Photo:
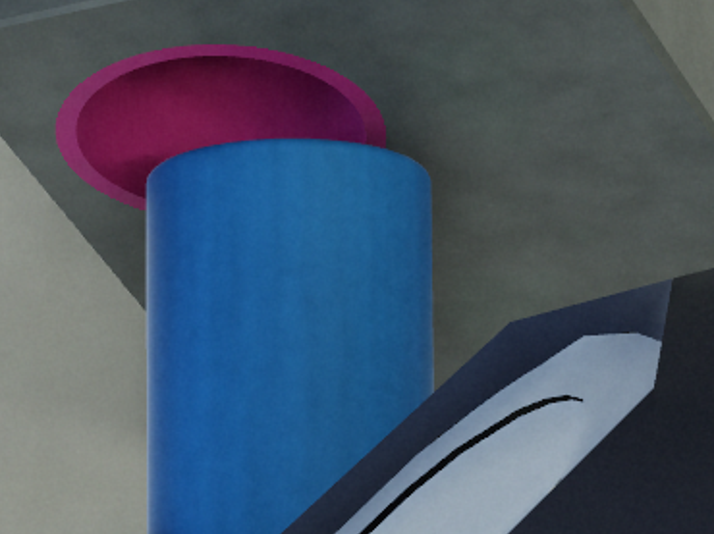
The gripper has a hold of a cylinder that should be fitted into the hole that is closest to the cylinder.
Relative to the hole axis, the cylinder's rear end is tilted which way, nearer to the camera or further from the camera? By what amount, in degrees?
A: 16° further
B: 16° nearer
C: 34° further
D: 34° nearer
A
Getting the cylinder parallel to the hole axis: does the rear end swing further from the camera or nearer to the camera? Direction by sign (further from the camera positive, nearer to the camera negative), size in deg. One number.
-16
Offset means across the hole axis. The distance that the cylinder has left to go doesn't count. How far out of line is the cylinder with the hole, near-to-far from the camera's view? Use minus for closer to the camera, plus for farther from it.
-1.7 mm
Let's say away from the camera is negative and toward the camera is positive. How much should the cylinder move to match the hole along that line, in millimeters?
-1.7 mm
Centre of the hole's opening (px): [221, 135]
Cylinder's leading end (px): [288, 174]
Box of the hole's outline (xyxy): [76, 56, 364, 211]
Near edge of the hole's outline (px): [222, 55]
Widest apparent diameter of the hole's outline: 289 px
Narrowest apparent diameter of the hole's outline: 155 px
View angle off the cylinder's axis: 74°
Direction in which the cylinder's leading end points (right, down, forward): [-0.01, -0.97, 0.26]
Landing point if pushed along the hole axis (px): [289, 127]
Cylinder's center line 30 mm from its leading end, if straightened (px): [282, 426]
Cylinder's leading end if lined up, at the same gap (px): [219, 181]
